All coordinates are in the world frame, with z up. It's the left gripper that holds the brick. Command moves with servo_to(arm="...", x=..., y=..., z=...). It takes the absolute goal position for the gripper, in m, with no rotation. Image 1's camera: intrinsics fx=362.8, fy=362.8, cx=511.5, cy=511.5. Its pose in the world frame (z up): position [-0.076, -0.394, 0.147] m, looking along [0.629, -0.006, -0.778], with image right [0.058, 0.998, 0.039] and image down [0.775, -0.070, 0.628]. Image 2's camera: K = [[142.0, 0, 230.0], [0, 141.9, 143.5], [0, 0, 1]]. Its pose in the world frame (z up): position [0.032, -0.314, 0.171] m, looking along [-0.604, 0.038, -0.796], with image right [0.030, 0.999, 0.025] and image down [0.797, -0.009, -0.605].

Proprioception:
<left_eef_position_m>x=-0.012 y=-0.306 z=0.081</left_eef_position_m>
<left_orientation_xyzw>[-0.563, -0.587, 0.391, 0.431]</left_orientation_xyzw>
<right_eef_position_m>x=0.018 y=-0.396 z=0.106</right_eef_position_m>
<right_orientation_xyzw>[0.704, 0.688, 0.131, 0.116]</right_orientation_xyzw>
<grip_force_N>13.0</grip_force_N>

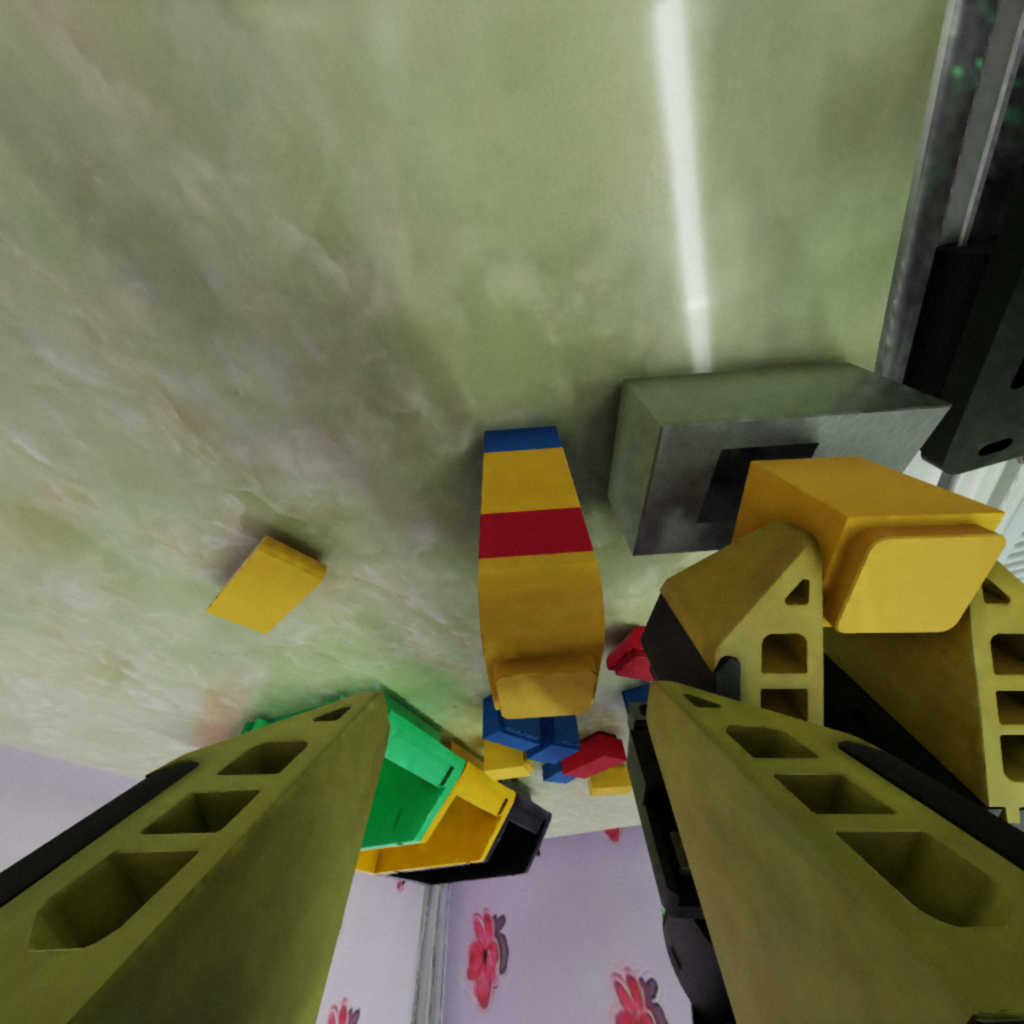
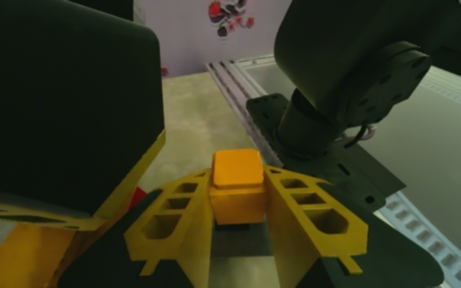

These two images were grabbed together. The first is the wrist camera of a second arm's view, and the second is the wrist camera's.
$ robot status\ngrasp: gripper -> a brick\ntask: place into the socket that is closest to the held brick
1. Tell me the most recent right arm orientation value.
[0.704, 0.688, 0.131, 0.116]
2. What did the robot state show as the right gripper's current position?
x=0.018 y=-0.396 z=0.106
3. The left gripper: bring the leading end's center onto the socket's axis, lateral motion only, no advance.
servo_to(arm="left", x=-0.011, y=-0.310, z=0.081)
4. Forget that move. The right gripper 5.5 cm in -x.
servo_to(arm="right", x=-0.037, y=-0.396, z=0.106)
